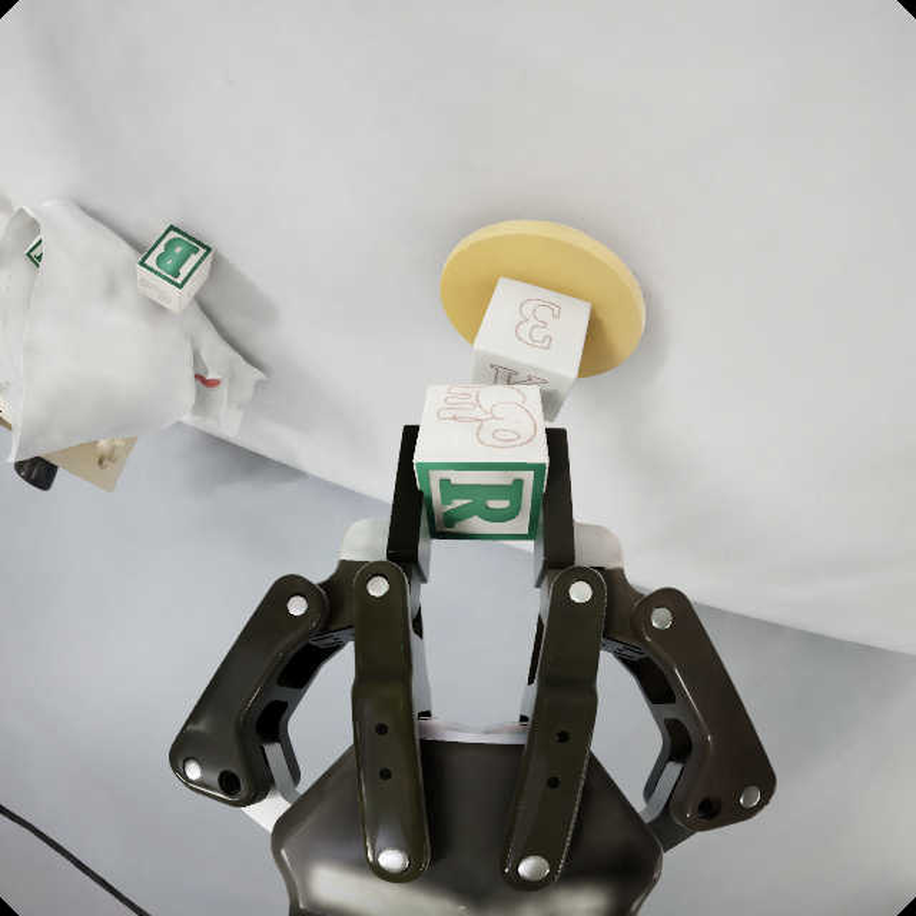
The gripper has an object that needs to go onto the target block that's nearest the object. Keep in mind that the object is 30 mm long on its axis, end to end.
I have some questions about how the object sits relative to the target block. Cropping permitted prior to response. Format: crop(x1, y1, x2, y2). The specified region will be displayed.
crop(340, 240, 660, 560)
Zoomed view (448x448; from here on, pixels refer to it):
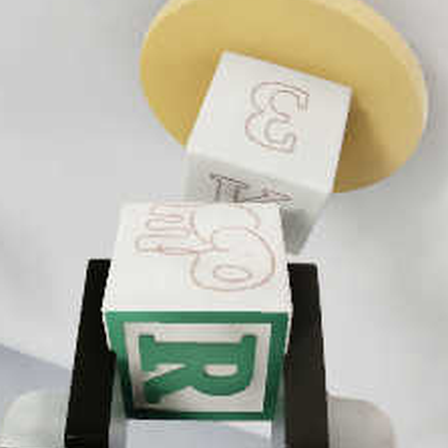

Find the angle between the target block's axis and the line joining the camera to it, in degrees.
58.5

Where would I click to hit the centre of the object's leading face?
[201, 260]

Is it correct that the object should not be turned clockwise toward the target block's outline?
No

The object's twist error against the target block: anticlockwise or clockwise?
The twist error is anticlockwise.

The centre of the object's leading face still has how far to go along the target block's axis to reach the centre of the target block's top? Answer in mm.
14.8 mm

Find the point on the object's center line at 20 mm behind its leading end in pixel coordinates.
[199, 329]

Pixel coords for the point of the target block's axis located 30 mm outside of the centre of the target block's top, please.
[208, 333]

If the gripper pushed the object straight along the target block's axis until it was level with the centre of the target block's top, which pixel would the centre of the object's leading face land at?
[221, 202]

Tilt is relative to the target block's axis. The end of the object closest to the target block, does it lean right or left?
It leans left.

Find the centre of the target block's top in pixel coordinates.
[247, 208]

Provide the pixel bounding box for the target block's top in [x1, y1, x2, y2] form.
[177, 147, 332, 259]

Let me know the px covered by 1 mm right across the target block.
4.6

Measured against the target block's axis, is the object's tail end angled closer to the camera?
yes

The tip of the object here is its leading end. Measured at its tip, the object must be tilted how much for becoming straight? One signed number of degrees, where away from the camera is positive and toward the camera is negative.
-26.0°

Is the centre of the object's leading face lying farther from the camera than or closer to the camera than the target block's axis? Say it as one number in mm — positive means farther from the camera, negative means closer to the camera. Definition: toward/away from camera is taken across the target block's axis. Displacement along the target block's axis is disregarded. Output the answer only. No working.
1.0

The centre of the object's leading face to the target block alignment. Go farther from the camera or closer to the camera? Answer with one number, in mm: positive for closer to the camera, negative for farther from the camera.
1.0

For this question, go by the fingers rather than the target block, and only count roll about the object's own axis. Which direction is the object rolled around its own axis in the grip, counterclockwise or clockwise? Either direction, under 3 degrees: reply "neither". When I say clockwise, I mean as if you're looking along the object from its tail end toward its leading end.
neither

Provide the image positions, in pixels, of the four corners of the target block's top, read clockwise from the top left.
[184, 147], [332, 193], [298, 259], [177, 221]

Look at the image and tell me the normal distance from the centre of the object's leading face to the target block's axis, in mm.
5.9
